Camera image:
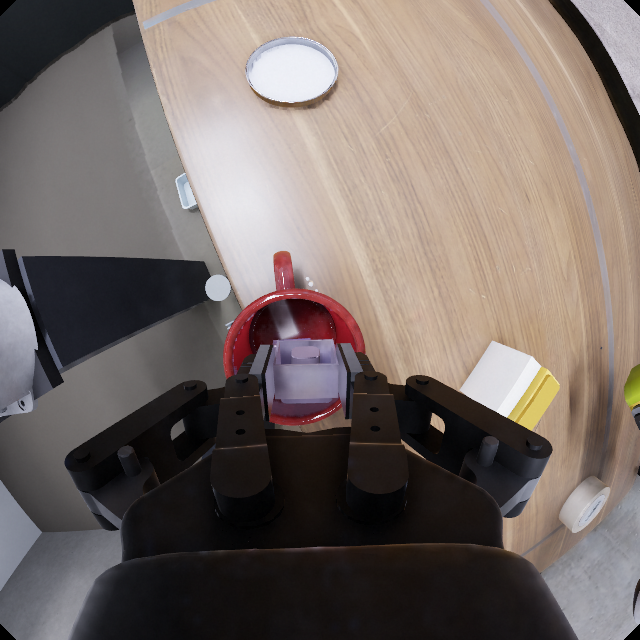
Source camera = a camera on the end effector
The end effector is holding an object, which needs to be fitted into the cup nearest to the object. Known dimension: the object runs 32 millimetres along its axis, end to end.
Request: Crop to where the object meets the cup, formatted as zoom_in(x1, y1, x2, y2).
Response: zoom_in(140, 170, 430, 460)
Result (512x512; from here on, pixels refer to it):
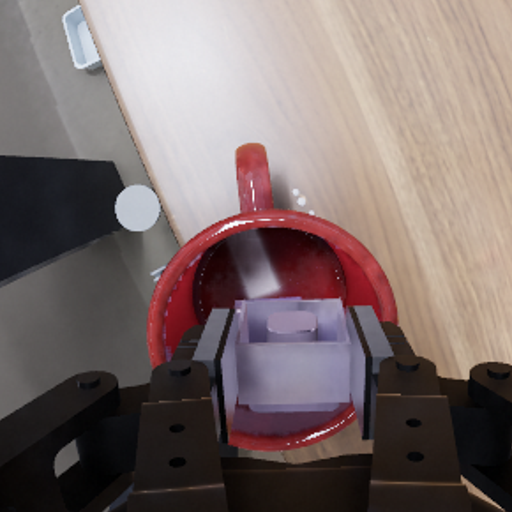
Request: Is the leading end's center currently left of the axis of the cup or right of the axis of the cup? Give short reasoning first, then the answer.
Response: Leading end at (292, 326), cup at (273, 339)
Gap along the axis ≈ 14.7 mm
Pushed straight in, it lands at (289, 315)
Its miss has a component of 19.4 px right
Scale that way ≈ 2.8 px/mm
Offset = 19.4 / 2.8 = 6.9 mm
Answer: right
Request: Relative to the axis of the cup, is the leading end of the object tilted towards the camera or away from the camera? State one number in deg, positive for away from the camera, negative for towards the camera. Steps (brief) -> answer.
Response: Leading end at (292, 326)
30 mm back along its center line: (293, 372)
If it were straight, that would be at (299, 357)
The difference has a component of 14.2 px away from the camera
At about 3.36 px/mm, that's 14.2 / 3.36 = 4.2 mm
Its tail end leans asin(4.2 / 30) = 8° that way, so its leading end points towards the camera
Answer: -8
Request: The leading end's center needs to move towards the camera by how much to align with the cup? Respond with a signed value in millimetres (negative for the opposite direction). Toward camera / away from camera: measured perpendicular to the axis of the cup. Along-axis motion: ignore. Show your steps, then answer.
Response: Leading end at (292, 326), cup at (273, 339)
Gap along the axis ≈ 14.7 mm
Pushed straight in, it lands at (289, 315)
Its miss has a component of 22.1 px towards the camera
Scale that way ≈ 2.68 px/mm
Offset = 22.1 / 2.68 = 8.2 mm
Answer: -8.2
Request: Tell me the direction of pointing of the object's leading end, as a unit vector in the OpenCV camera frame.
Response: [-0.05, -0.31, 0.95]
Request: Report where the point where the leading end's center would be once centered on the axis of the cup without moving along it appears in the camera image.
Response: (275, 353)
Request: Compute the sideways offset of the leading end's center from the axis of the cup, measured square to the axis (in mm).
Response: 10.8
